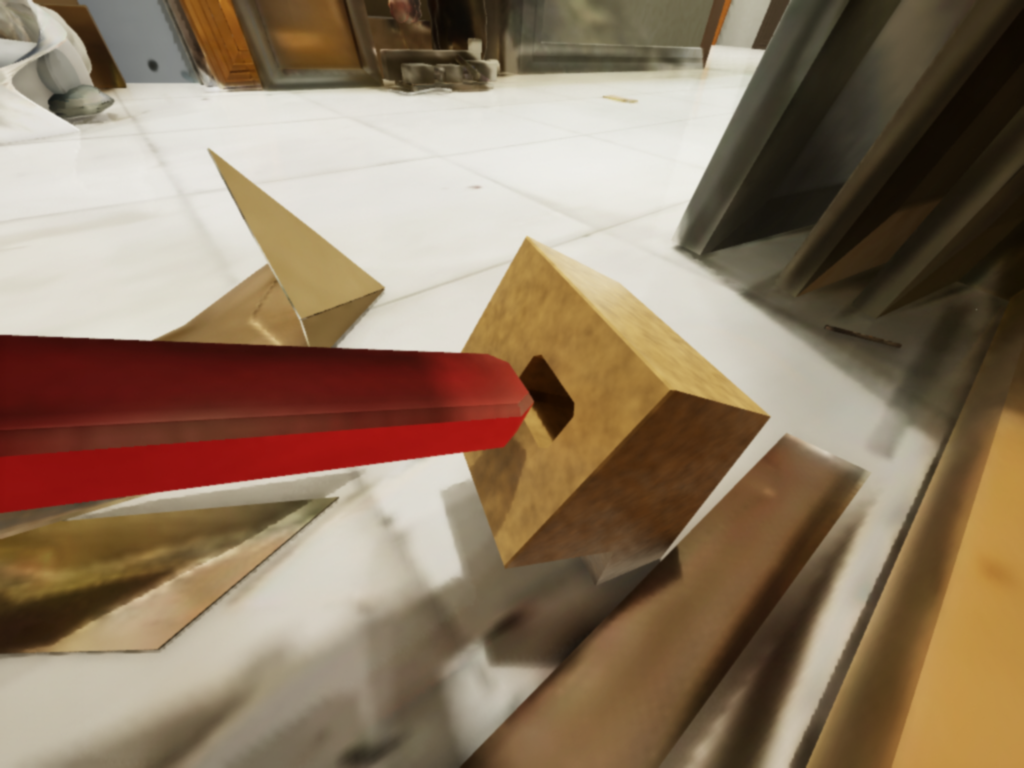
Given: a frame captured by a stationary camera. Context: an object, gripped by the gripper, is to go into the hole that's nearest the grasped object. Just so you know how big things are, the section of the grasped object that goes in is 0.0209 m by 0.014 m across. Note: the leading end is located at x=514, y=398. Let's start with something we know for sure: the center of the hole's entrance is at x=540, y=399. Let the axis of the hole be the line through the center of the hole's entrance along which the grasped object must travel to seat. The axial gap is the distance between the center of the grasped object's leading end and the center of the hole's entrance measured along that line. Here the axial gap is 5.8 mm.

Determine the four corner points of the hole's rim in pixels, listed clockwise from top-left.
x=538, y=349, x=579, y=409, x=542, y=454, x=509, y=391
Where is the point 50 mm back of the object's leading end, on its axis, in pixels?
x=273, y=407
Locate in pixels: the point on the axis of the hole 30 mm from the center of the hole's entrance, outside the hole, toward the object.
x=428, y=380
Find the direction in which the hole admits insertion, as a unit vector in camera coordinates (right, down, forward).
[0.79, 0.16, 0.60]
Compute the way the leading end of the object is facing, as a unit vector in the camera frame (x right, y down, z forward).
[0.82, -0.01, 0.58]
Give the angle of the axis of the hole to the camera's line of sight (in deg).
49 deg
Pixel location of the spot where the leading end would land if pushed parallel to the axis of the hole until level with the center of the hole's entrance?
x=531, y=401
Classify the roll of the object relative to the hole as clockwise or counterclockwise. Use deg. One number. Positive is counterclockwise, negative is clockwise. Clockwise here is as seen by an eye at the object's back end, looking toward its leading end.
-1
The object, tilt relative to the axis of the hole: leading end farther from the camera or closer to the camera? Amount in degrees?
closer, 1 deg
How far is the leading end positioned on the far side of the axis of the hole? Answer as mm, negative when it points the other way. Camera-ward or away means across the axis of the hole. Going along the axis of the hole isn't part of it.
3.0
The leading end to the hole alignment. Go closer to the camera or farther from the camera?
closer
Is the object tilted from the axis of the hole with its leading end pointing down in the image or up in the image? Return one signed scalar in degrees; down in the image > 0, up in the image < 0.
-10
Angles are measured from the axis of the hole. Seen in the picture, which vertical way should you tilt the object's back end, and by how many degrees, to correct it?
Up, 10°
